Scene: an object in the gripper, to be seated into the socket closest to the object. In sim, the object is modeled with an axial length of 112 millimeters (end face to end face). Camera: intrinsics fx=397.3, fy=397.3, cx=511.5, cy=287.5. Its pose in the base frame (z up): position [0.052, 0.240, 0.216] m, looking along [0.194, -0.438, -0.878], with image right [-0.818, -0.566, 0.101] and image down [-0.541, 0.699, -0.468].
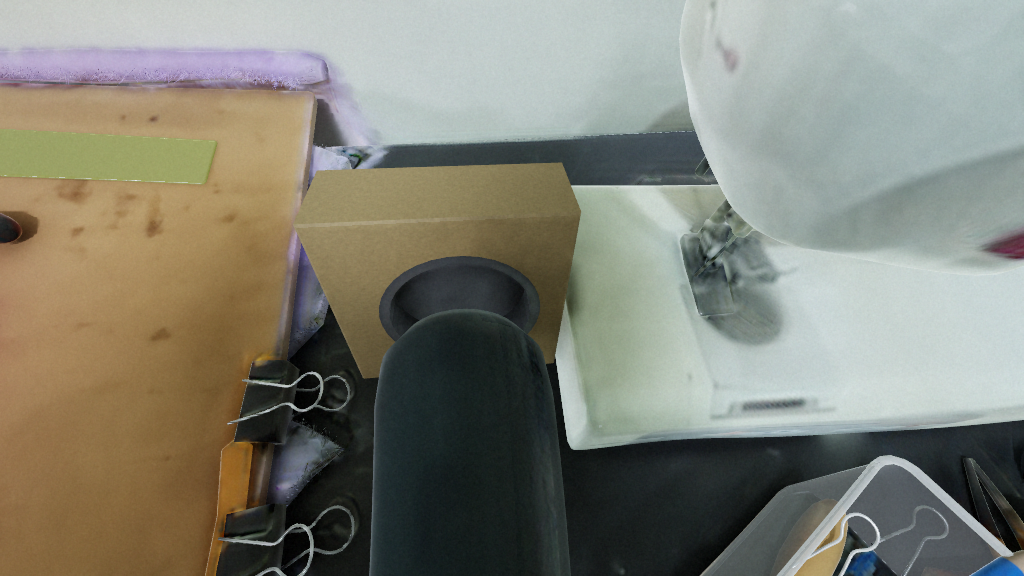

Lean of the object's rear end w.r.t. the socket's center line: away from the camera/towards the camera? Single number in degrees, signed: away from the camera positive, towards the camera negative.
0.2
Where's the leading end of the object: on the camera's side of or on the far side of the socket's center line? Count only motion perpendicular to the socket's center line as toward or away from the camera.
camera's side
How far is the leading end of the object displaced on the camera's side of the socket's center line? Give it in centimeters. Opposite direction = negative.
0.63
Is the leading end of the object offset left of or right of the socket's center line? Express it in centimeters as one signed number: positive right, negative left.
0.04
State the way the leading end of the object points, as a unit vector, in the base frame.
[0.60, -0.75, -0.28]
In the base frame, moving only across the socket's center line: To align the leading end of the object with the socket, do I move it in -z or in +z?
-z
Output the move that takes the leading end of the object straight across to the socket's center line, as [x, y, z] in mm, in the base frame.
[-0.9, 1.6, -6.1]
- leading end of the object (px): (463, 346)
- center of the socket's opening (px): (461, 315)
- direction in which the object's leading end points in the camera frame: [-0.10, -0.72, 0.69]
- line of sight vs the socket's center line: 49.7°
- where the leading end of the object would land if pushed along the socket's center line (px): (462, 304)
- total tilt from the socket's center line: 0.7°
